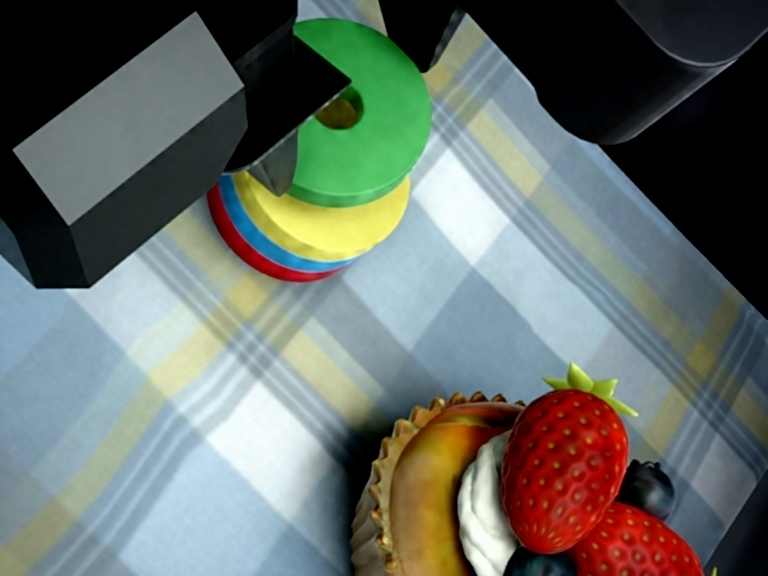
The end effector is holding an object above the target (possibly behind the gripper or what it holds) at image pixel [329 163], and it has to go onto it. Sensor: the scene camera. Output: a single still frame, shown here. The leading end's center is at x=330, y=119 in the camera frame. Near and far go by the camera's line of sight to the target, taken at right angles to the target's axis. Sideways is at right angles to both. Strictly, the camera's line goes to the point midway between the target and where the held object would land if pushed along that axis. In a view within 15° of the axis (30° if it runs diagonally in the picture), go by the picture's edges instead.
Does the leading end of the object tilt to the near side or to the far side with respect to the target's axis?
far side
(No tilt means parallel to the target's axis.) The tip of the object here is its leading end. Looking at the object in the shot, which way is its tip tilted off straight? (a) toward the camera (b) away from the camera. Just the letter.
b
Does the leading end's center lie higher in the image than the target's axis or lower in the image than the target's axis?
higher
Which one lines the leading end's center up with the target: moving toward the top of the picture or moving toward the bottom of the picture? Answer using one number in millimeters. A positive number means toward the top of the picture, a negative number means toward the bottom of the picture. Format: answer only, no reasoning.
-7.2
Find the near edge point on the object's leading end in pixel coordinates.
x=267, y=182
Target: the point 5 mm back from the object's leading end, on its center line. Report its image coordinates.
x=334, y=110
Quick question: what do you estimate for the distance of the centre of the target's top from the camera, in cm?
32.5 cm
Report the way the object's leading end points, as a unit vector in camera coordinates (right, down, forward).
[-0.21, 0.31, 0.93]
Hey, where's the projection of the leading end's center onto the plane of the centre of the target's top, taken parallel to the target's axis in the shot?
x=309, y=139
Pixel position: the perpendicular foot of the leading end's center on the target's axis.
x=350, y=144
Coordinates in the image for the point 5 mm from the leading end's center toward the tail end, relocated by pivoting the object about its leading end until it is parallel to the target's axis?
x=340, y=110
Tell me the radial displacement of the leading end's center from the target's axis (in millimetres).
7.3 mm
